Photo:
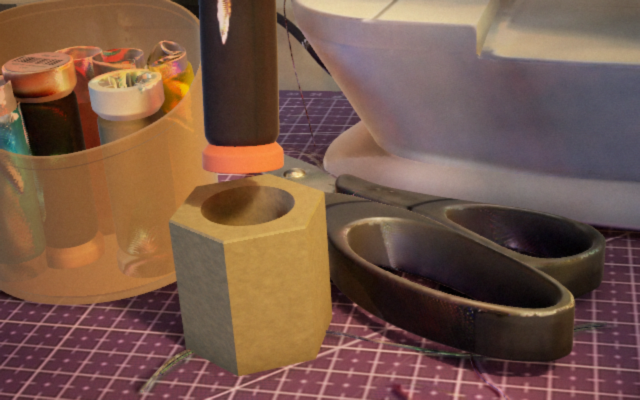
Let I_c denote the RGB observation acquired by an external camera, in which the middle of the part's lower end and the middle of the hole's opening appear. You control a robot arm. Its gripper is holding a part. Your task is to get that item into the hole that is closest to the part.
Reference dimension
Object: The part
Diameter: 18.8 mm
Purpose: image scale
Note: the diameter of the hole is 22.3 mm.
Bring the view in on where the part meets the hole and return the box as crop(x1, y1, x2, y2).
crop(100, 0, 410, 310)
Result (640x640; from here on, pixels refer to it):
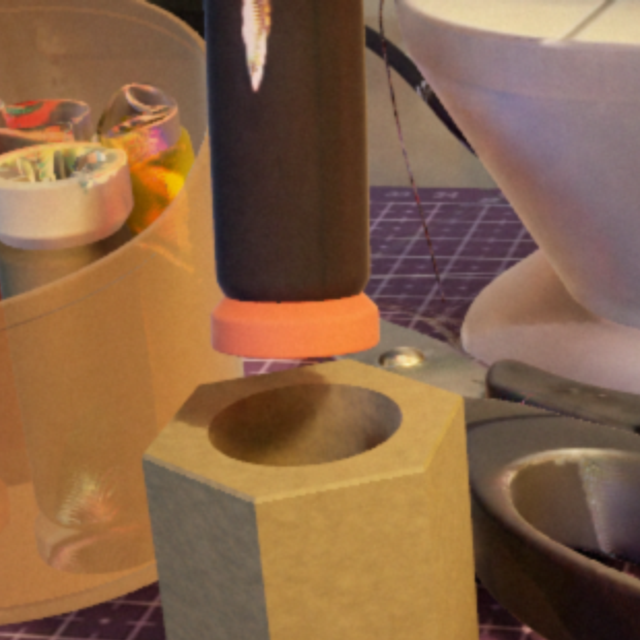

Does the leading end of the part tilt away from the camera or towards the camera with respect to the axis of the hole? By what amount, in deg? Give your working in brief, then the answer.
If it were straight, the part would be seen about 68° from end-on
It's seen about 81° from end-on
Its top leans 81 - 68 = 13° away from the camera, so its leading end points towards the camera
Answer: towards, 13°

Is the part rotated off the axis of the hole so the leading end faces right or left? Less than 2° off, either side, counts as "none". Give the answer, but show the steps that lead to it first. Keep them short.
Leading end at (295,345)
30 mm back along its center line: (286,74)
If it were straight, that would be at (269,85)
The difference has a component of 18.1 px right
At about 9.29 px/mm, that's 18.1 / 9.29 = 1.9 mm
Its top leans asin(1.9 / 30) = 4° that way, so its leading end points left
Answer: left

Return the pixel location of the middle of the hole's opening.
(305,423)

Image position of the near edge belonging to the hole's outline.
(309,465)

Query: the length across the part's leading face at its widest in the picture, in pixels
167 px

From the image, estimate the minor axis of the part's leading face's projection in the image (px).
27 px

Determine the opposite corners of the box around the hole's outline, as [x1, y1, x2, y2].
[207, 383, 402, 466]

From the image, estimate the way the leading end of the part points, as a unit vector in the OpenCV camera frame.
[0.02, 0.98, 0.19]

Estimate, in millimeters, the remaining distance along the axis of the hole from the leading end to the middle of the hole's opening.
9.5 mm

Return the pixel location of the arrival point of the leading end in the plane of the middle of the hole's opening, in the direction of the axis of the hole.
(303,422)
